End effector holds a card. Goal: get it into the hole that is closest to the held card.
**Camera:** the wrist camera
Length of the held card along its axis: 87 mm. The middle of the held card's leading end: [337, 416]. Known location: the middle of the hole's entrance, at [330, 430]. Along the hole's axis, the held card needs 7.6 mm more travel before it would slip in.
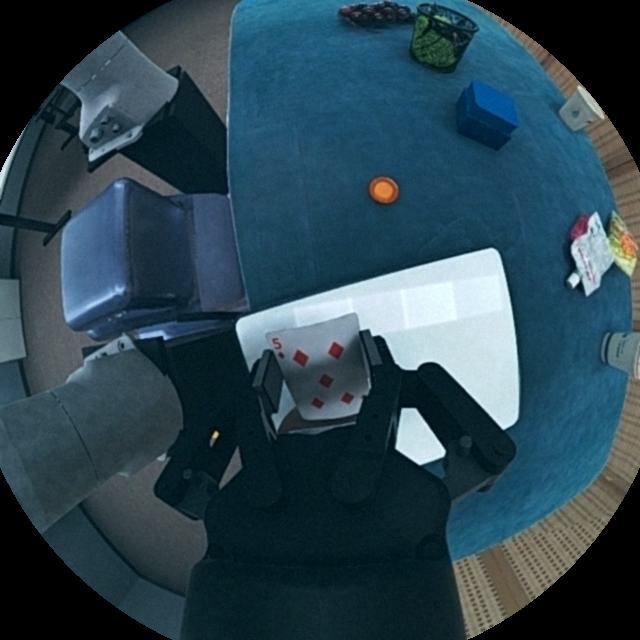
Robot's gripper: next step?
Tilt the card's rear end 4 degrees away from the camera, pivoting on its leading end. Shift the card 8.7 mm left and 5.6 mm towards the camera. Then slide it straight in.

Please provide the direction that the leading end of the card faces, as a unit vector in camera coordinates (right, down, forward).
[0.22, 0.84, 0.49]

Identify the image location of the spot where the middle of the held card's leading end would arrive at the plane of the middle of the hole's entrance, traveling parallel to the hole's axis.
[339, 422]

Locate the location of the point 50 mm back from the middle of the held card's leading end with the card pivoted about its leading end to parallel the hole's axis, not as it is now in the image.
[323, 368]
